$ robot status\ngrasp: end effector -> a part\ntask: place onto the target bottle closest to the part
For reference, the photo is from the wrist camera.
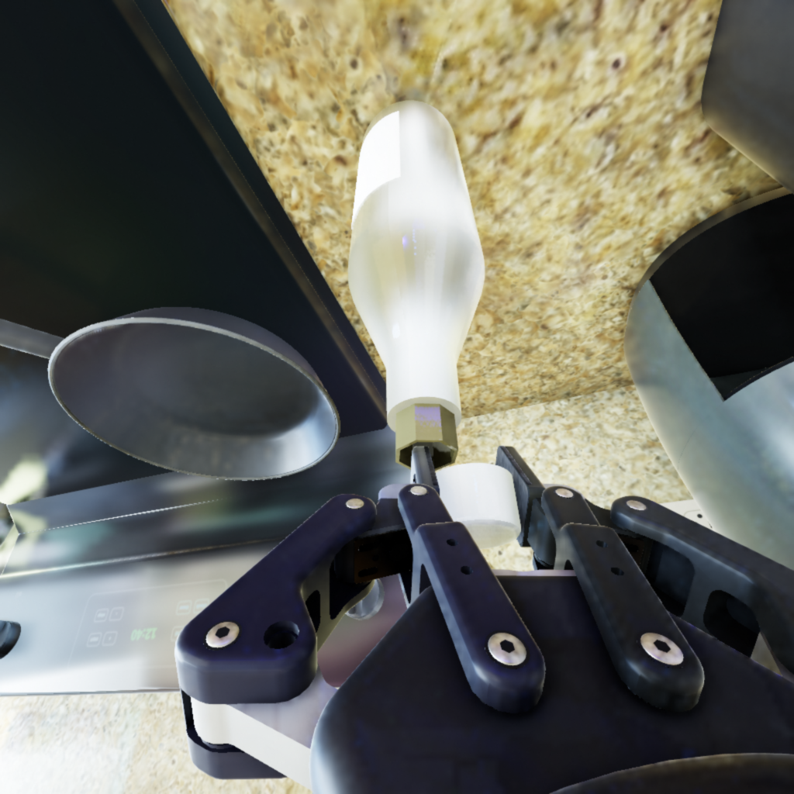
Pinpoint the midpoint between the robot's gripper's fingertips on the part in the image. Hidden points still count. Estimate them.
(461, 467)
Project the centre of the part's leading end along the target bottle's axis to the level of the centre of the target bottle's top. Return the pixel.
(466, 454)
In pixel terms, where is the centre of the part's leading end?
(469, 482)
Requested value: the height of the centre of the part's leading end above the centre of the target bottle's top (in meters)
0.0120
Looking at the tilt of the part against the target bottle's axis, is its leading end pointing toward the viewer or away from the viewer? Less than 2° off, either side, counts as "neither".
neither
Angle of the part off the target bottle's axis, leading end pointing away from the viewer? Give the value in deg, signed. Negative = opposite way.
-1
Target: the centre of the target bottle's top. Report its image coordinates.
(426, 456)
